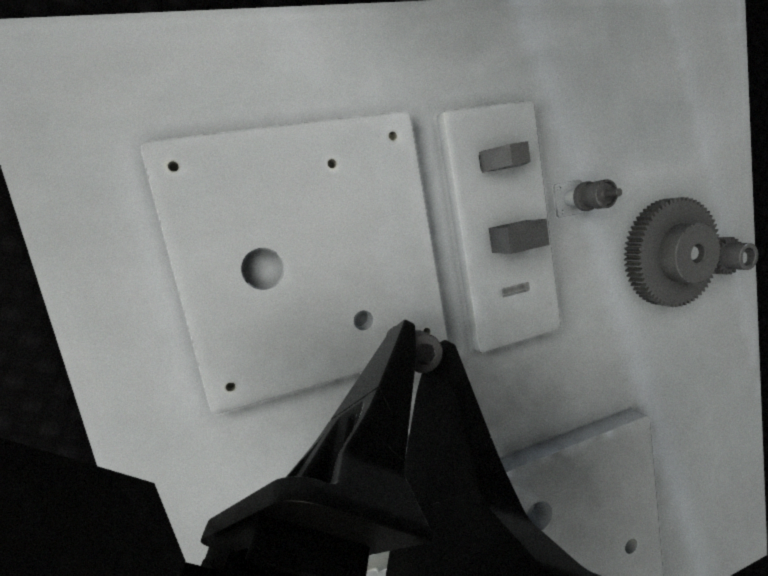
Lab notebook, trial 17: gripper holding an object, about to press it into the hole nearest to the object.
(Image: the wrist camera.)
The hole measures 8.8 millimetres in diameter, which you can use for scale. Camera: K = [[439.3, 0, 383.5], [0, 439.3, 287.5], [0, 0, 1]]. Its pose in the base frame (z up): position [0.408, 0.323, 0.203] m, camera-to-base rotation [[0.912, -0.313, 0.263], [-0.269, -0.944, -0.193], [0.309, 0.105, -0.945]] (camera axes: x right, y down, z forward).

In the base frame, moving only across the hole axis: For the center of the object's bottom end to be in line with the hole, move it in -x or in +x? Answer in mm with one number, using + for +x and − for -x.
-3.8
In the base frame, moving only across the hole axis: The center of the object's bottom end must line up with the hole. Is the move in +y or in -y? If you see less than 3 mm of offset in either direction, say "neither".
neither
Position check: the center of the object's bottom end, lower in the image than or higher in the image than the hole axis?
Lower
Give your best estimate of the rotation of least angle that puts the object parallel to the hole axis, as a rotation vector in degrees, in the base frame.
[0, 0, 0]
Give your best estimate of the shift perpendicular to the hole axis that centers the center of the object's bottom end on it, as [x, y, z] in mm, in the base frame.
[-3.8, 1.9, 0.0]
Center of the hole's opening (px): (363, 320)
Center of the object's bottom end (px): (395, 336)
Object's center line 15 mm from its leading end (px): (410, 345)
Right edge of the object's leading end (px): (406, 335)
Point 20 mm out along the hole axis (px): (376, 329)
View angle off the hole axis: 19°
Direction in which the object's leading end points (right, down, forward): [-0.32, -0.11, 0.94]
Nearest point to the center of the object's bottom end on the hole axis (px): (385, 334)
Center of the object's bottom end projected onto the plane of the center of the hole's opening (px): (372, 321)
